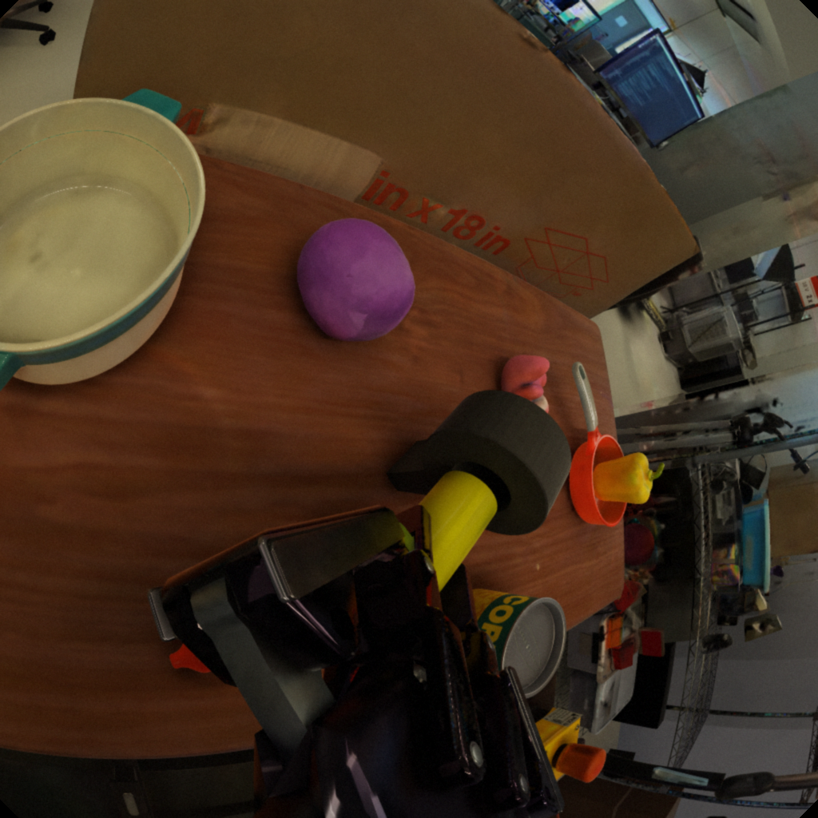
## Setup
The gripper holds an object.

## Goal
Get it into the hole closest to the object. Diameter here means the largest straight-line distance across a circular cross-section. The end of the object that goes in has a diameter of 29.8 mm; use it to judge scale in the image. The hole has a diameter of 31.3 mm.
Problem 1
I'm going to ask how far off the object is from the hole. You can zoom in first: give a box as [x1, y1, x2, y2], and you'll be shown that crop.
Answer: [420, 450, 560, 590]
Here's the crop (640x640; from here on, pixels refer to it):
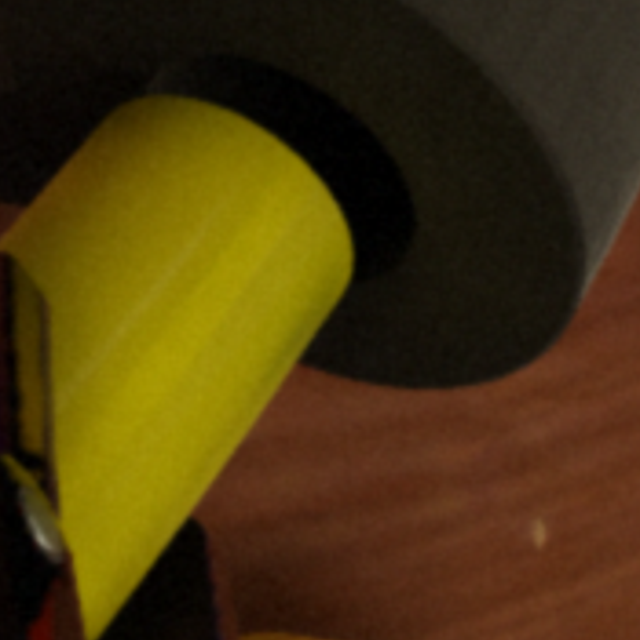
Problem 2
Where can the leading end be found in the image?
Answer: [222, 208]
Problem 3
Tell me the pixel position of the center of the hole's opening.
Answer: [275, 172]
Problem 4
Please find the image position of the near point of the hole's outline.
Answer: [331, 97]
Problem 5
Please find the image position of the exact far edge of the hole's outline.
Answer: [226, 238]
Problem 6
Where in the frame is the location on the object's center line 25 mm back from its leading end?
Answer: [87, 382]
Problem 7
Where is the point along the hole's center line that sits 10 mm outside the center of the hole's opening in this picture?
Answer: [225, 241]
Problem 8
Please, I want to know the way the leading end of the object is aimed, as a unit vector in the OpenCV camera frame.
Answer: [0.58, -0.52, 0.63]
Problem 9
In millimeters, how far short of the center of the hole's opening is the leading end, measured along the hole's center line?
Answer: 5 mm
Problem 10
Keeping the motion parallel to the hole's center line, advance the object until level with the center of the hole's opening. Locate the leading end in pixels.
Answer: [247, 173]
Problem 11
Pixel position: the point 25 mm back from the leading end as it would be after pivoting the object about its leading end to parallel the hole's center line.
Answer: [85, 388]
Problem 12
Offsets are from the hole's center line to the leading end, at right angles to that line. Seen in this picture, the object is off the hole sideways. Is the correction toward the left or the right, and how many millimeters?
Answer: Toward the right, 2 mm
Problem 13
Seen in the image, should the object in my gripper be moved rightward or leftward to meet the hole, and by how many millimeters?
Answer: Rightward, 2 mm
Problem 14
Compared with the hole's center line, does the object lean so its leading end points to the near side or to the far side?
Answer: far side
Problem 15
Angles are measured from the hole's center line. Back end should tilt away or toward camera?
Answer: away
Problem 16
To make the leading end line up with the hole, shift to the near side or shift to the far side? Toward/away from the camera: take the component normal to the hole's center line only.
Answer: near side
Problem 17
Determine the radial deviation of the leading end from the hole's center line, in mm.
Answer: 4 mm
